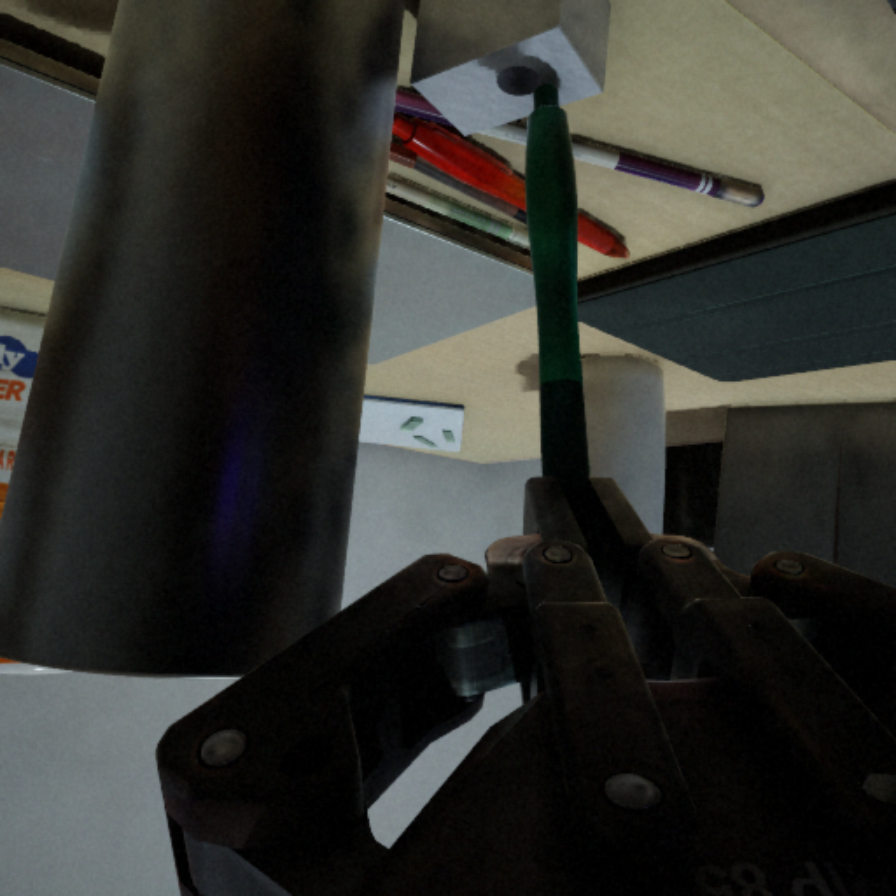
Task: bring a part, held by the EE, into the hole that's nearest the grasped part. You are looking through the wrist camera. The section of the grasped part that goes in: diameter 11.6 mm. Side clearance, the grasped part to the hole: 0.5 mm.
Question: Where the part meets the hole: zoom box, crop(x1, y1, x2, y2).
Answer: crop(450, 20, 680, 250)
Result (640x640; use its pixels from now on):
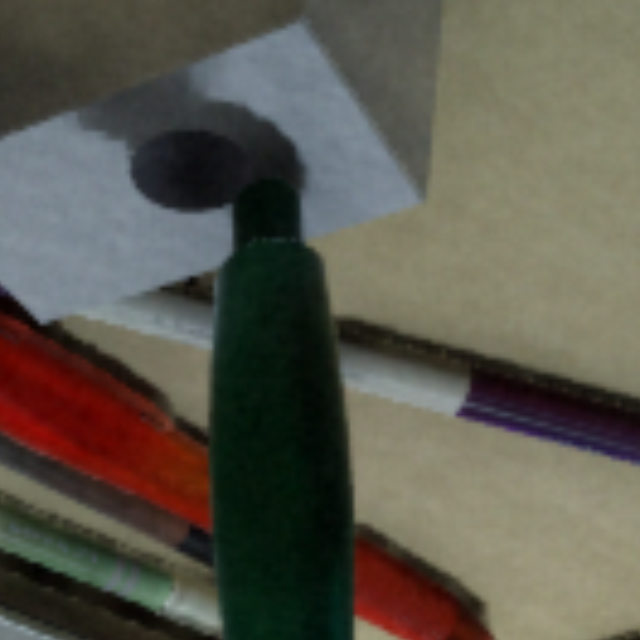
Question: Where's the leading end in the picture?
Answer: [266, 196]
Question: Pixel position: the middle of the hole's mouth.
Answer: [190, 172]
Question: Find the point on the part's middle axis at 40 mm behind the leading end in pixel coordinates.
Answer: [284, 546]
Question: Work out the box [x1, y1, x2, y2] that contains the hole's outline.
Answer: [129, 129, 251, 212]
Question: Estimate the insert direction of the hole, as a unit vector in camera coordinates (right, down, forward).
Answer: [0.11, -0.98, 0.15]
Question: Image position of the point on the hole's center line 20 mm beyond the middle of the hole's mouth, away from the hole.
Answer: [172, 352]
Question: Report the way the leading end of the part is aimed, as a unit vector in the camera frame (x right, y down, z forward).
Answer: [-0.01, -0.97, 0.24]
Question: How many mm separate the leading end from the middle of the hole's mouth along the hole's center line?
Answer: 1 mm
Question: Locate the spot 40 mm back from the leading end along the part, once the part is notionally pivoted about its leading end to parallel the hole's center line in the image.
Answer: [231, 562]
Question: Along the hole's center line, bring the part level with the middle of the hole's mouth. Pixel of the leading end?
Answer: [267, 185]
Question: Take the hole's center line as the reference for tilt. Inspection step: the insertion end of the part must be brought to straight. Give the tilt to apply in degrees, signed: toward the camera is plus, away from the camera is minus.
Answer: 4.6°
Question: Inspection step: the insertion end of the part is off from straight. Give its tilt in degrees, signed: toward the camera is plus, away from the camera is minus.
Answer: -4.6°
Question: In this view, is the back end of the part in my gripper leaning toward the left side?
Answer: No
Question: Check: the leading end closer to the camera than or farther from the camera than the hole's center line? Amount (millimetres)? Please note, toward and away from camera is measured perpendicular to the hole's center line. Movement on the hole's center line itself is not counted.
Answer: farther, 1 mm
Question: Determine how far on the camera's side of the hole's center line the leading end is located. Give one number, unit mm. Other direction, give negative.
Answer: -1
